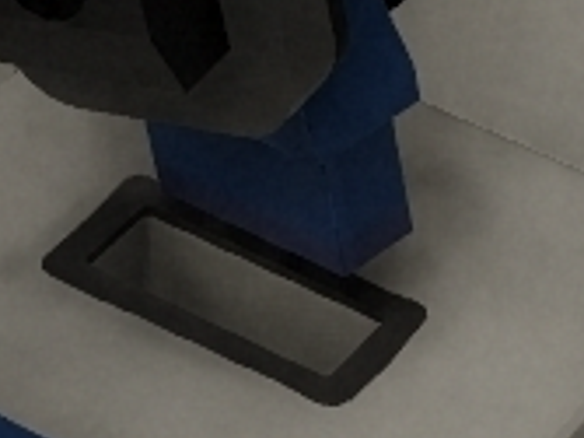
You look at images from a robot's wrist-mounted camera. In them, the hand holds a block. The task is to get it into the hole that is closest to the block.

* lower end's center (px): [284, 209]
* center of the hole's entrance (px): [235, 288]
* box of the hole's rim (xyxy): [81, 201, 390, 379]
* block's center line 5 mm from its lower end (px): [271, 146]
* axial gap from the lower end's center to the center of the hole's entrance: 3.0 mm
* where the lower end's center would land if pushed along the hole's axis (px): [282, 243]
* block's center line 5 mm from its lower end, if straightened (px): [287, 151]
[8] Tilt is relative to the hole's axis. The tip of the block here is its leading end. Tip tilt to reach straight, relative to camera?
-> 7° away from the camera.
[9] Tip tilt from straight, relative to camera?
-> 7° toward the camera.
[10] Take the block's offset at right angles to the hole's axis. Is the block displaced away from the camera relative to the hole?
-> Yes
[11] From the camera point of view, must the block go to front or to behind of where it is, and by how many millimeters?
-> To front, 4.7 mm
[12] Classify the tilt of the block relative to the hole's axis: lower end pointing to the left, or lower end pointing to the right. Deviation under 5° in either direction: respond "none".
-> right
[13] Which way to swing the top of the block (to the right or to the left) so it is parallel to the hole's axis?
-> right
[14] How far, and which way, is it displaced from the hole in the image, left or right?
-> 3.0 mm right
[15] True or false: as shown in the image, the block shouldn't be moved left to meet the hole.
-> False
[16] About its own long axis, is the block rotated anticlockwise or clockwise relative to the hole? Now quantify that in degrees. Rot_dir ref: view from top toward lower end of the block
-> 13° clockwise
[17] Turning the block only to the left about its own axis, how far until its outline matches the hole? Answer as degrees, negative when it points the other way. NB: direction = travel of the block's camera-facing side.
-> -13
